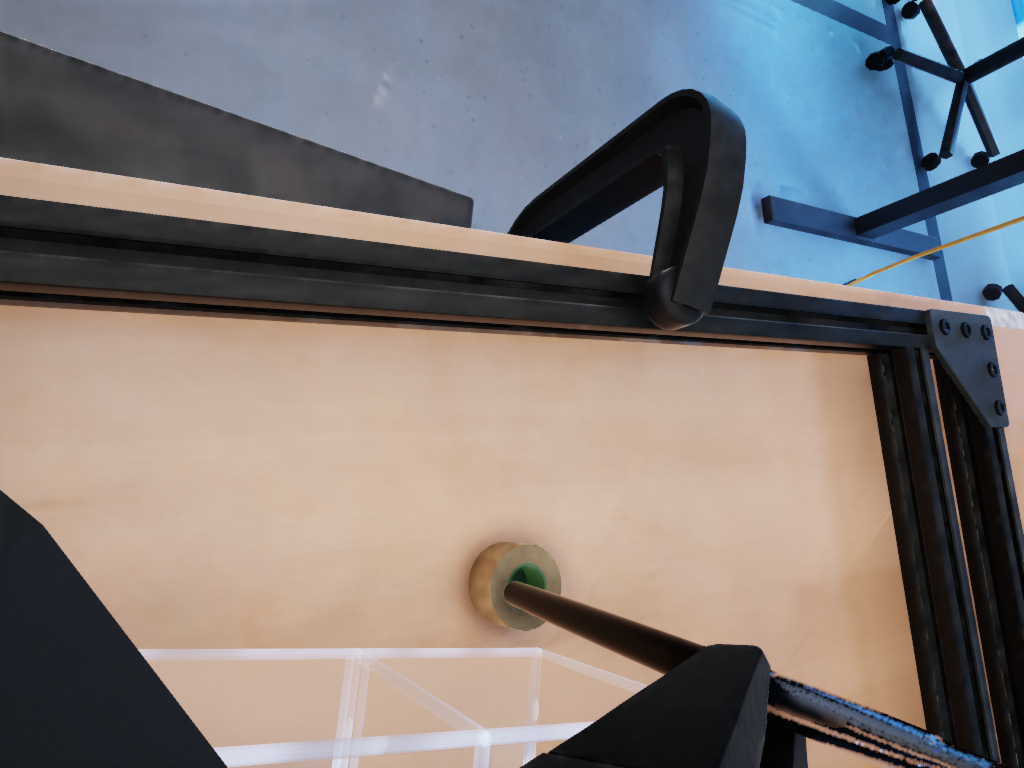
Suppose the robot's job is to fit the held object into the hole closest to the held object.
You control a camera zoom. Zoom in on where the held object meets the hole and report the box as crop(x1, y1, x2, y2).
crop(410, 500, 570, 660)
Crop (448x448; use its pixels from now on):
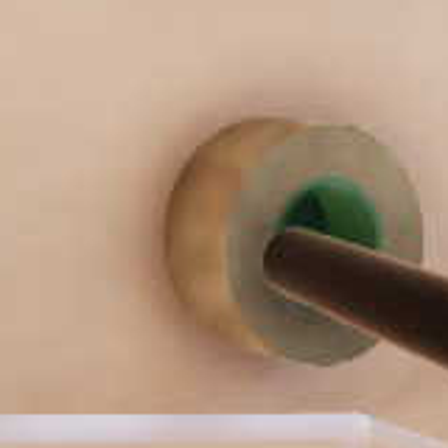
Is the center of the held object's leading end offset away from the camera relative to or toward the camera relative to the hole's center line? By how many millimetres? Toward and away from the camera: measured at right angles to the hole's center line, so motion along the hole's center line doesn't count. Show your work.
Leading end at (283, 256), hole at (327, 243)
Gap along the axis ≈ 1.7 mm
Pushed straight in, it lands at (275, 255)
Its miss has a component of 49.2 px toward the camera
Scale that way ≈ 8.19 px/mm
Offset = 49.2 / 8.19 = 6.0 mm
So: Toward, 6.0 mm
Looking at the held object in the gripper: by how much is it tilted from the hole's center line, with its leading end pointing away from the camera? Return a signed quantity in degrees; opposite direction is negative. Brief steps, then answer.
Leading end at (283, 256)
20 mm back along its center line: (383, 297)
If it were straight, that would be at (387, 279)
The difference has a component of 0.1 px toward the camera
At about 8.95 px/mm, that's 0.1 / 8.95 = 0.0 mm
Its tail end leans asin(0.0 / 20) = 0° that way
So: 0
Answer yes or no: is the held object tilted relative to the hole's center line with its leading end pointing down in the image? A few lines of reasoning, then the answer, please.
Leading end at (283, 256)
20 mm back along its center line: (383, 297)
If it were straight, that would be at (387, 279)
The difference has a component of 18.7 px down in the image
At about 11.17 px/mm, that's 18.7 / 11.17 = 1.7 mm
Its tail end leans asin(1.7 / 20) = 5° that way, so its leading end points up in the image
So: No
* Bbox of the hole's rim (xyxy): [277, 184, 376, 304]
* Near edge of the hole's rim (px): (278, 233)
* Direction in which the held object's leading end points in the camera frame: [-0.47, 0.09, 0.88]
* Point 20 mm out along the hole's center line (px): (433, 264)
